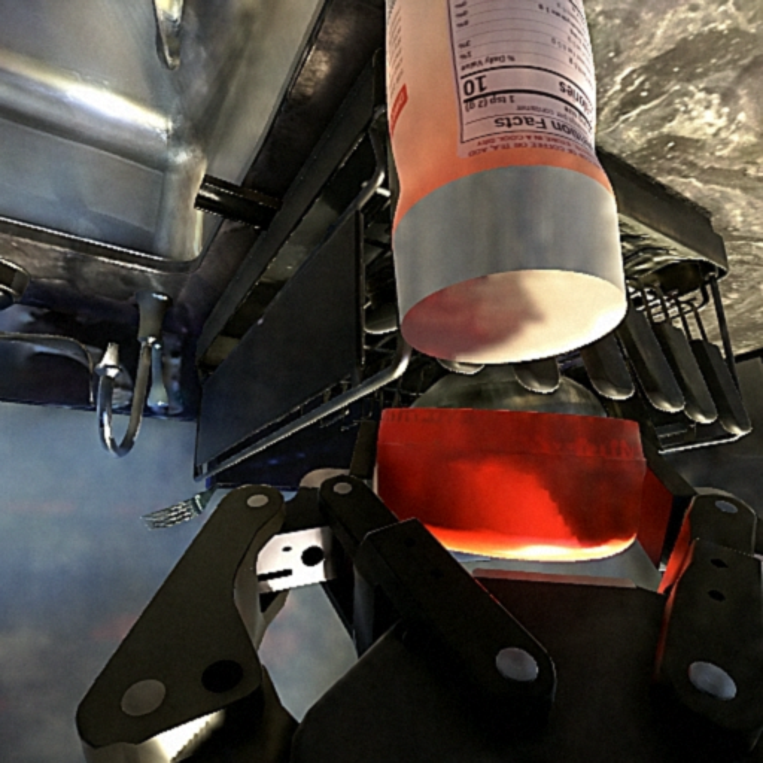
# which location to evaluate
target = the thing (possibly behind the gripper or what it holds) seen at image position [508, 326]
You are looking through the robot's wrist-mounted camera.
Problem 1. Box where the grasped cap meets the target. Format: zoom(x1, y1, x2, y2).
zoom(300, 210, 740, 650)
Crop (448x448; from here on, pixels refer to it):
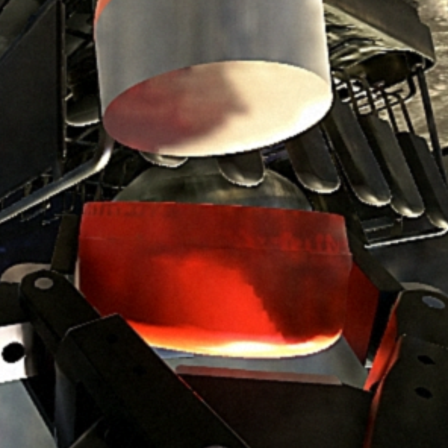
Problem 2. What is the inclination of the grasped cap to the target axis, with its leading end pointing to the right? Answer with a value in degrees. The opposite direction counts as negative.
+7
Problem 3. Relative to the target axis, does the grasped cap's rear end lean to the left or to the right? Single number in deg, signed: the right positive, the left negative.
-7
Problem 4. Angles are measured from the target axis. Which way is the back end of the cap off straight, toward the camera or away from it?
Away from the camera, by 11°.
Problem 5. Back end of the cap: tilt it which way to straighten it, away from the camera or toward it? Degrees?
Toward the camera, 11°
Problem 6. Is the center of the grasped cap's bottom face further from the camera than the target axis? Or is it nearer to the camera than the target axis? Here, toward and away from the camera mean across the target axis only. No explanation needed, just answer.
further
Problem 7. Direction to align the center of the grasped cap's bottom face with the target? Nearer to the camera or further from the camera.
nearer
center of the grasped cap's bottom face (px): [206, 210]
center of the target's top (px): [211, 118]
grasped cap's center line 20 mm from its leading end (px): [204, 279]
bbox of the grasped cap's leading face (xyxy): [83, 201, 344, 217]
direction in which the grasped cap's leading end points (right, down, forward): [0.06, -0.99, 0.10]
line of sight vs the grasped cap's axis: 88°
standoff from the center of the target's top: 28 mm
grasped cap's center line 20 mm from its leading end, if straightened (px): [212, 279]
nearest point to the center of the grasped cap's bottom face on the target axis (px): [220, 207]
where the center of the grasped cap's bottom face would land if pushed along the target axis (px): [199, 123]
